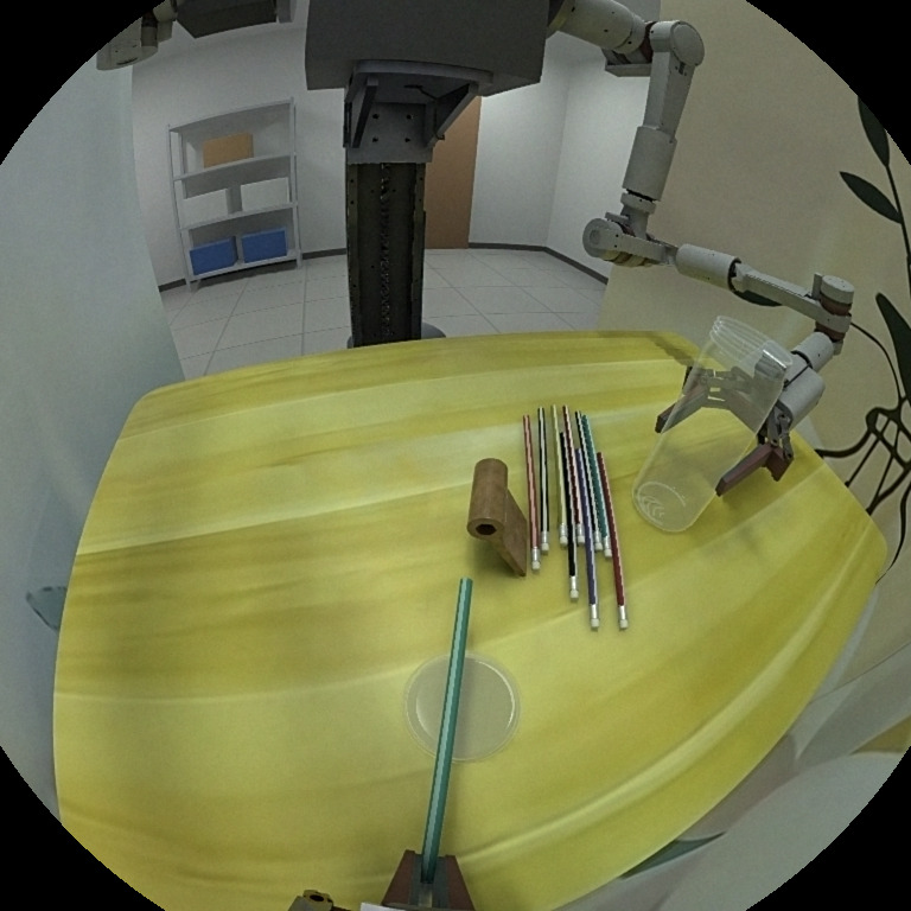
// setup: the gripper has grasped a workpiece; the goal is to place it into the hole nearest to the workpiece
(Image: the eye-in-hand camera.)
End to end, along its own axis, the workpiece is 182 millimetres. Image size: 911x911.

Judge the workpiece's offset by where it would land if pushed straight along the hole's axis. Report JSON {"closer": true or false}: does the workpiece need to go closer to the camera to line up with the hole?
{"closer": true}

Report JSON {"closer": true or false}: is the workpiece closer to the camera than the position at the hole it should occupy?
{"closer": false}

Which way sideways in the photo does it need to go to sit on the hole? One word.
right

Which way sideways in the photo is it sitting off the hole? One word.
left

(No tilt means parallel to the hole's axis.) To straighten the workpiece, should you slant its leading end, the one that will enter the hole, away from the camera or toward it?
toward

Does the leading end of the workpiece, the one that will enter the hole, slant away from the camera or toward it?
away
